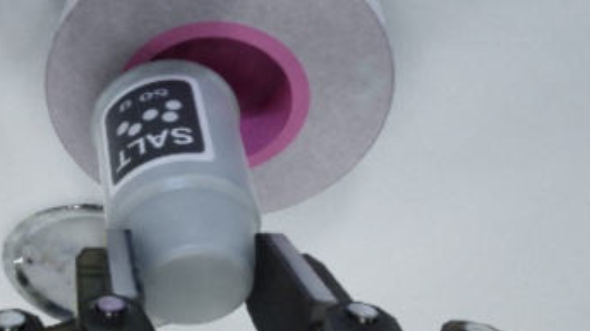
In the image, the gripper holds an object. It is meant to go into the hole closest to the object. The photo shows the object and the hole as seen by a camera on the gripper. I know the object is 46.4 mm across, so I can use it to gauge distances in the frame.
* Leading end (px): [163, 122]
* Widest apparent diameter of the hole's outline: 161 px
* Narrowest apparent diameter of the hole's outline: 127 px
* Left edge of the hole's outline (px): [130, 100]
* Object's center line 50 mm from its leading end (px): [183, 231]
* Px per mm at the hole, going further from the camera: 2.6
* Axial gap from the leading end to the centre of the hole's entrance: 5.3 mm
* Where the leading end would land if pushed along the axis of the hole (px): [165, 112]
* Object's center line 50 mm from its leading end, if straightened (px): [148, 241]
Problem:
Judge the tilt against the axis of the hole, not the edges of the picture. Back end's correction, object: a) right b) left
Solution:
b
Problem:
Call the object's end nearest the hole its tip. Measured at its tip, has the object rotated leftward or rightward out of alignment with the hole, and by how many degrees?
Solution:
Leftward, 10°
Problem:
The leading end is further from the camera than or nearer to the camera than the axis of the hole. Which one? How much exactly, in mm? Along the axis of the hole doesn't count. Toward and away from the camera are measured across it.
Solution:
Further, 3.6 mm
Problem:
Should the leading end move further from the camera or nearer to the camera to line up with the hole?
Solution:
Nearer
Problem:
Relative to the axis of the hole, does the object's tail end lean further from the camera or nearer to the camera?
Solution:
Nearer
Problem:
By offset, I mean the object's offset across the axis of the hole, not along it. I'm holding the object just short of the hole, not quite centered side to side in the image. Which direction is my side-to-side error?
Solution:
Leftward.
